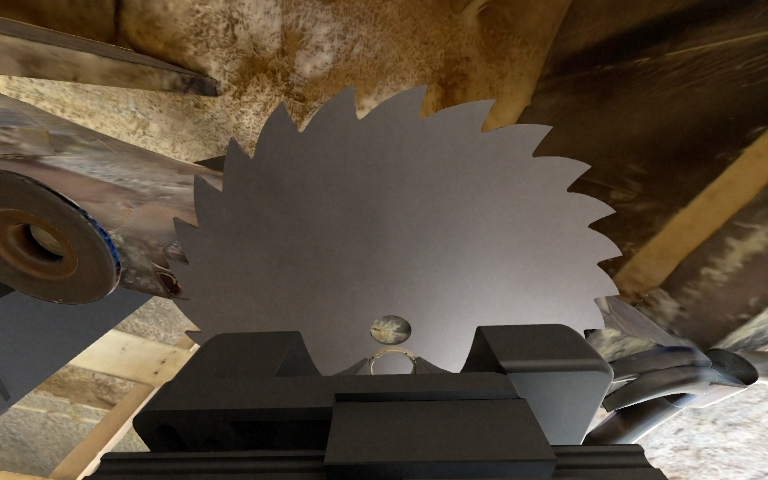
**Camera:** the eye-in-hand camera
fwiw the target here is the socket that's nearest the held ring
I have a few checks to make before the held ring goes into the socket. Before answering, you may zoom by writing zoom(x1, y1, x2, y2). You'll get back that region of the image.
zoom(340, 280, 460, 400)
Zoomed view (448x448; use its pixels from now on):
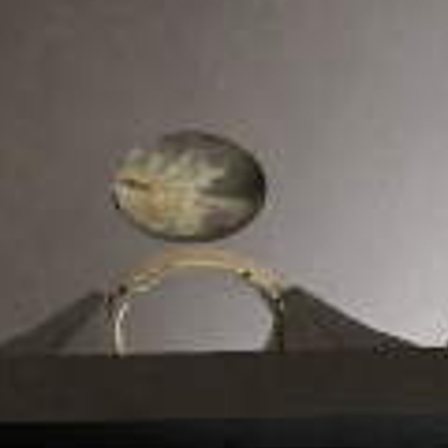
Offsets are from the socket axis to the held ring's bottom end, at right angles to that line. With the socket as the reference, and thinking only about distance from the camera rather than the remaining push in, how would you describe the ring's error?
Closer to the camera than the target
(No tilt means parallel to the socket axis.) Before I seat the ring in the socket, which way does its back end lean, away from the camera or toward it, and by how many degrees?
Toward the camera, by 6 degrees.
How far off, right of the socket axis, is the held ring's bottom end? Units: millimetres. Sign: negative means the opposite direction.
0.8
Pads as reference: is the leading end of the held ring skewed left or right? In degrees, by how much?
Unclear from this view: somewhere between 28° left and 14° right. A closer look or another angle would help.
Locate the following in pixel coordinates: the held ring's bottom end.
[196, 318]
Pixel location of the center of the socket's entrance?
[189, 190]
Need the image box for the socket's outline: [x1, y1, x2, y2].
[111, 132, 266, 244]
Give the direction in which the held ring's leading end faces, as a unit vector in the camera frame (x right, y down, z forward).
[0.01, -0.35, 0.94]
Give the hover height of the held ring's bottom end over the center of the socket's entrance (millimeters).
29.4 mm
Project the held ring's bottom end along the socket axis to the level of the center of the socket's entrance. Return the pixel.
[192, 180]
